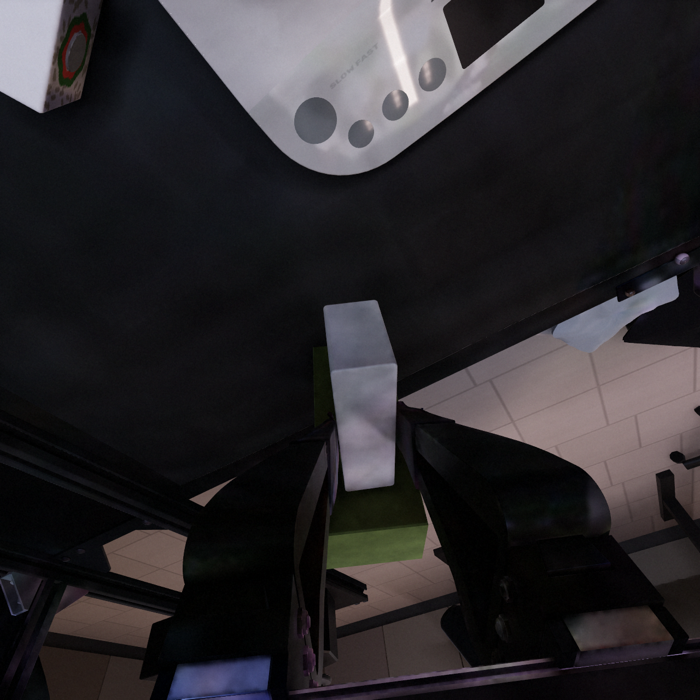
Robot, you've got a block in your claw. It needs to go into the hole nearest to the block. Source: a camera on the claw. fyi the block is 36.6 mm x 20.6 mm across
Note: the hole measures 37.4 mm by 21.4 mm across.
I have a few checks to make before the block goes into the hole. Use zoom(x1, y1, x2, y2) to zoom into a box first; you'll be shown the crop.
zoom(240, 280, 500, 540)
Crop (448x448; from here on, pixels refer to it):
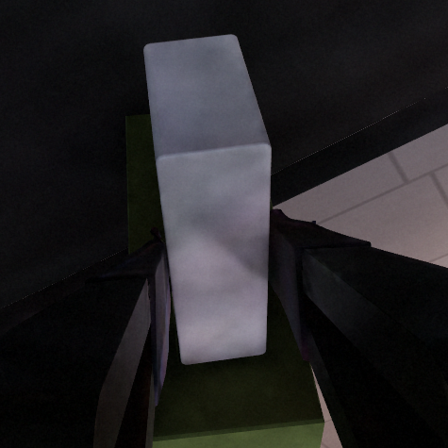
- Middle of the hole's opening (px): (212,292)
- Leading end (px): (213,296)
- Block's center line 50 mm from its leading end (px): (204,157)
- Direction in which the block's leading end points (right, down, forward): [0.06, 0.76, 0.64]
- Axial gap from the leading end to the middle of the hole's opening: 1.0 mm
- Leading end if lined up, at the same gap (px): (212,290)
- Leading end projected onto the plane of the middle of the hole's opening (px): (213,299)
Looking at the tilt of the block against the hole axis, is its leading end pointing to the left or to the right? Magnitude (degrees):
Right, 1°
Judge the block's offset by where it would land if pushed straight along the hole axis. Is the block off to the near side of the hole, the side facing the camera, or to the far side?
near
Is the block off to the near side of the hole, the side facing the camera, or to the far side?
near
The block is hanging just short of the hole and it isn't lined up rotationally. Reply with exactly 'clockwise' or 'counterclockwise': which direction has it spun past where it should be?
counterclockwise
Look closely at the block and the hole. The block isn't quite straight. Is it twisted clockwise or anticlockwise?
anticlockwise
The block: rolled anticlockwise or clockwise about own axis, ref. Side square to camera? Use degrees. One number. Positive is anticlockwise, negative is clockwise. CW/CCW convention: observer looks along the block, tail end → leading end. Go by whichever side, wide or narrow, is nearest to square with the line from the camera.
5
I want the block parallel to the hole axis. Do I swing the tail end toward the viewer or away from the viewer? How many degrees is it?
Toward, 1°
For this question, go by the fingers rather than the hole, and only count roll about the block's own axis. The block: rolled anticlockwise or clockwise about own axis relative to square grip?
Anticlockwise
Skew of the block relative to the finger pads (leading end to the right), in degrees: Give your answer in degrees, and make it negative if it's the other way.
1
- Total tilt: 1°
